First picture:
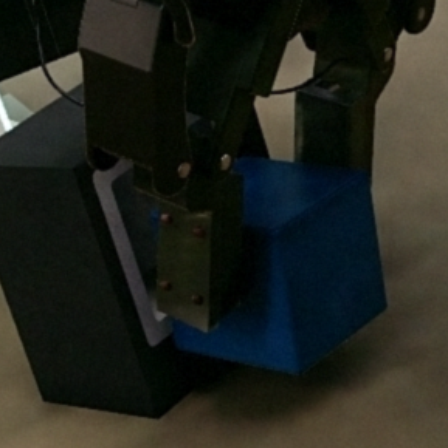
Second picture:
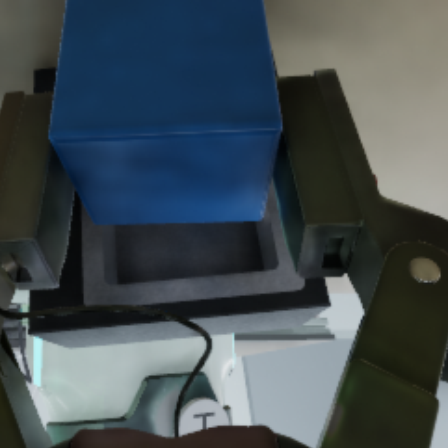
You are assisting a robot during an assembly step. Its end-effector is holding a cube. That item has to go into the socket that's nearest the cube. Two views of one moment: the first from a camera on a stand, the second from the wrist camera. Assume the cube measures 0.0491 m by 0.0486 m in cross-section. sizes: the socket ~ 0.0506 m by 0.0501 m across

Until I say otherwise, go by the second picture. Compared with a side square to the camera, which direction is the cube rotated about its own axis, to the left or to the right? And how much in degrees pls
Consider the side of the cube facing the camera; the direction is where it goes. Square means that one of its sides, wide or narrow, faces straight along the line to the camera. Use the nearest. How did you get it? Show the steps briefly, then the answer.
Across its leading end, its midline runs from [97, 154] to [255, 148]
Square to the camera, that would run from [97, 160] to [254, 142]
So it's rolled about 5° to the left
=> left, 5 degrees
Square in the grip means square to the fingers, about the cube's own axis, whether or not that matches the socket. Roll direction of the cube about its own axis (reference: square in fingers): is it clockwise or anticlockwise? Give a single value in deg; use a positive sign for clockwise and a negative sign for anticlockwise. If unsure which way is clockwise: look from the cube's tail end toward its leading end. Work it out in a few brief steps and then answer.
Across its leading end, its midline runs from [97, 154] to [255, 148]
Square in the fingers, that would run from [97, 156] to [255, 146]
So it's rolled about 2° clockwise
=> +2
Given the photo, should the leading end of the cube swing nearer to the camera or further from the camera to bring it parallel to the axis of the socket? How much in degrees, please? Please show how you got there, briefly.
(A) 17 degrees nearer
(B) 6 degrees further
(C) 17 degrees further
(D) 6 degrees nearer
Leading end at [175, 151]
30 mm back along its center line: [168, 94]
If it were straight, that would be at [170, 103]
The difference has a component of 9.6 px further from the camera
At about 3.33 px/mm, that's 9.6 / 3.33 = 2.9 mm
Its tail end leans asin(2.9 / 30) = 6° that way, so its leading end points nearer to the camera
=> B
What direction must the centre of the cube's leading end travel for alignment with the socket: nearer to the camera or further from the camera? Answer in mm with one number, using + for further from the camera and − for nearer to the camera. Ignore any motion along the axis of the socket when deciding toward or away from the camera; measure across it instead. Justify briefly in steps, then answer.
The second picture: leading end at [175, 151], socket at [181, 195]
The first picture: leading end at [208, 250], socket at [182, 216]
Let g be the gap along the axis, d the offset away from the second picture's camera, and s the offset to the right in the second picture
s ≈ -0.7 mm
In the second picture it looks 13.7 mm out along the axis: 0.34 g + 0.94 d + 0.01 s = 13.7
In the first picture it looks 8.8 mm out along the axis: 0.74 g + 0.32 d - 0.59 s = 8.8
Solving: g = 6.0 mm, d = 12.4 mm
=> -12.4
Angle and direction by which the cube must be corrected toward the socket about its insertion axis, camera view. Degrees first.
5° counterclockwise
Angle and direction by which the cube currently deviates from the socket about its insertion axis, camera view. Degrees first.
5° clockwise
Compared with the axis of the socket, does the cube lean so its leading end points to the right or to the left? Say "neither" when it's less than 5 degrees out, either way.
neither
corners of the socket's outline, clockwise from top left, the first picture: [109, 182], [208, 112], [250, 248], [156, 323]
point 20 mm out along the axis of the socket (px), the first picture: [230, 219]
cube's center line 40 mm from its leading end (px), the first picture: [310, 267]
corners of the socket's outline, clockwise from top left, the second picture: [97, 132], [250, 115], [280, 269], [104, 286]
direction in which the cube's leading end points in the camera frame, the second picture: [0.11, 0.53, 0.84]
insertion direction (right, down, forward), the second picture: [0.09, 0.45, 0.89]
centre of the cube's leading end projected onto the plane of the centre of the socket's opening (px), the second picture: [176, 159]
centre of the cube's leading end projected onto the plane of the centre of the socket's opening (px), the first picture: [194, 250]
